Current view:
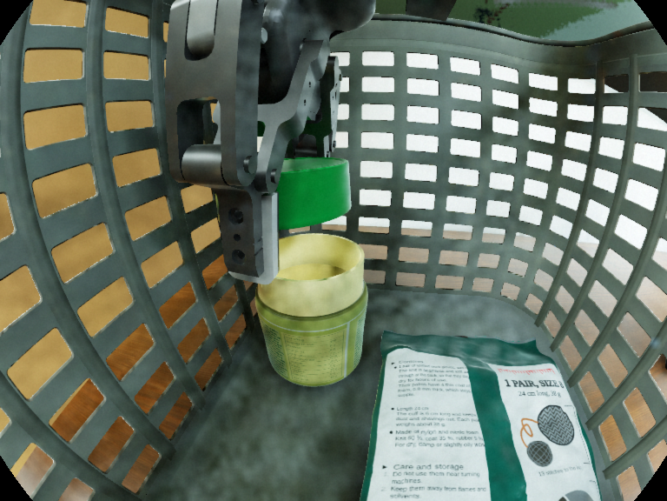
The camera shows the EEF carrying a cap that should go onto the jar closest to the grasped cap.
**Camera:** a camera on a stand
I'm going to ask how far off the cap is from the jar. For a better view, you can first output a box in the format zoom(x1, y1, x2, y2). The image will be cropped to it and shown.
zoom(190, 120, 440, 370)
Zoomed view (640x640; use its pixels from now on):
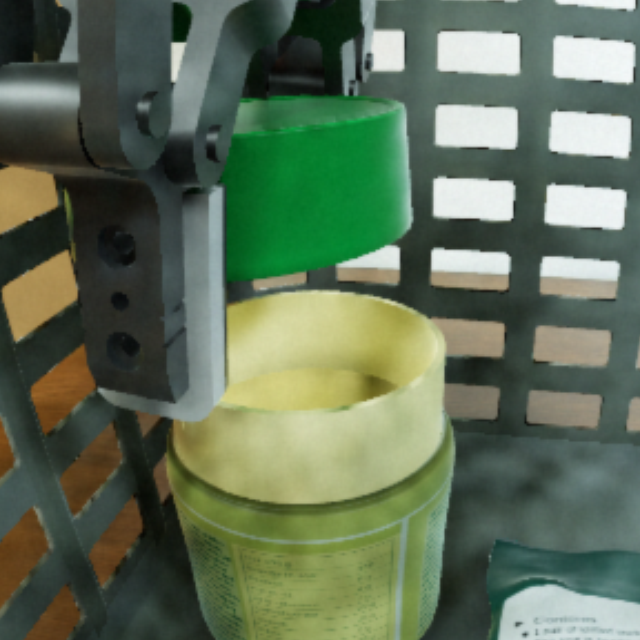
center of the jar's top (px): (304, 341)
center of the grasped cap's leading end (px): (240, 224)
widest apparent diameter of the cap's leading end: 340 px
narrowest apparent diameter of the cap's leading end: 92 px
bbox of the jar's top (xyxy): [162, 290, 446, 416]
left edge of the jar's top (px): (163, 351)
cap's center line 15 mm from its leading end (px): (234, 151)
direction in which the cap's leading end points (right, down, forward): [0.04, 0.91, 0.42]
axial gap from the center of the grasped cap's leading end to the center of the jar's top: 2.74 cm
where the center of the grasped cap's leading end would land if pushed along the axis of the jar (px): (250, 348)
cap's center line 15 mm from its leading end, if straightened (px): (236, 151)
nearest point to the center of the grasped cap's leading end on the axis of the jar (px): (298, 219)
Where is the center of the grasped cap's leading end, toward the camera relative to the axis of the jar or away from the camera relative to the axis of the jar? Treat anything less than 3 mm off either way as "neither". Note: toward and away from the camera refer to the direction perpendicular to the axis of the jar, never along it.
neither
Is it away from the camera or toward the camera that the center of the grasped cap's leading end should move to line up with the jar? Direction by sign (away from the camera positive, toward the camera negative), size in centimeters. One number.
0.14
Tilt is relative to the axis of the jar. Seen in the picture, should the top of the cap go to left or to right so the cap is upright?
right
